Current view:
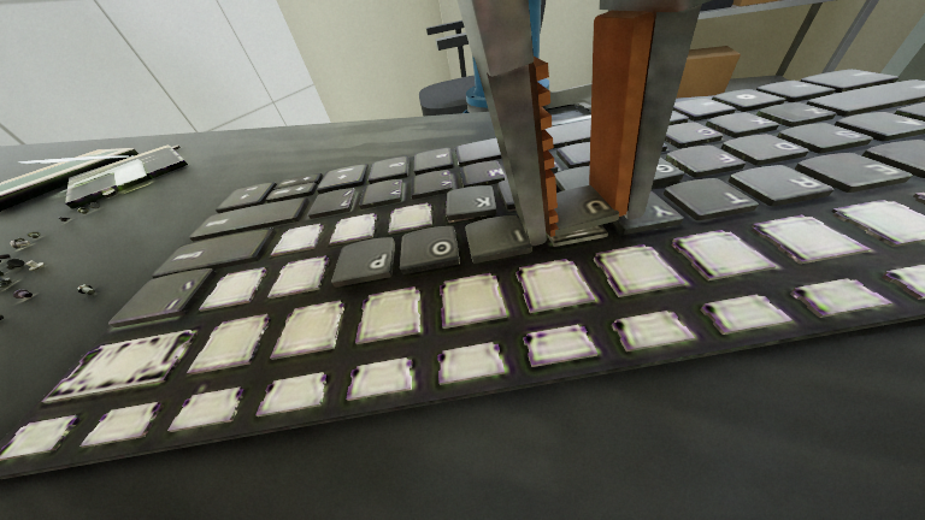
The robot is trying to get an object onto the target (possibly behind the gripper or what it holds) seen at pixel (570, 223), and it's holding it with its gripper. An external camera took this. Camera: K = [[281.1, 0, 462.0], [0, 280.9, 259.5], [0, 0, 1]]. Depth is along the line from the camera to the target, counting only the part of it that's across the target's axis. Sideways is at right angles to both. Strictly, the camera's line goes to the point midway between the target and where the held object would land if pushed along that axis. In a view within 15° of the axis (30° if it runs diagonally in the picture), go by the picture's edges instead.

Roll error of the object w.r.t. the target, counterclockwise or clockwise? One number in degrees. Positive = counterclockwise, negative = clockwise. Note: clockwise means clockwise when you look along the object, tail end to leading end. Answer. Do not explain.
-2

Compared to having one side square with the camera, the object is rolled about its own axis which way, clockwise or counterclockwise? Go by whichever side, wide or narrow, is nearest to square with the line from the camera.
counterclockwise

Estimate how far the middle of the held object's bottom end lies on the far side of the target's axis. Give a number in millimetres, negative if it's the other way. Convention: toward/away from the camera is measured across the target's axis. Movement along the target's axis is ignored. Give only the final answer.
0

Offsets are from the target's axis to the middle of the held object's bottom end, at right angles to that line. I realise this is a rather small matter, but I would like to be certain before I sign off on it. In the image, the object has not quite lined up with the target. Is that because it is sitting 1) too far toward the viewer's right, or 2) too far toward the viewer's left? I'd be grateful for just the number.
1

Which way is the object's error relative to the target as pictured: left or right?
Right

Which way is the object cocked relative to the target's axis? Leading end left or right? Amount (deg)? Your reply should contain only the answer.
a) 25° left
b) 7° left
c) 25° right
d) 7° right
d

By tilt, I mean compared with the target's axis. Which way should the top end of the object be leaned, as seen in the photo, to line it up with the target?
Right

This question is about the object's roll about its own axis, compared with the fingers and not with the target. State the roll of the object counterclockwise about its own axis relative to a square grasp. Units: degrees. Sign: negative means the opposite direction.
-1
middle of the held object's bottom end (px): [575, 211]
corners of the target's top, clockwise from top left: [537, 214], [585, 204], [608, 233], [554, 243]
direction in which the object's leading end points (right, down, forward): [0.28, 0.70, 0.66]
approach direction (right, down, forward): [0.15, 0.71, 0.68]
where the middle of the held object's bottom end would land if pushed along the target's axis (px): [573, 222]
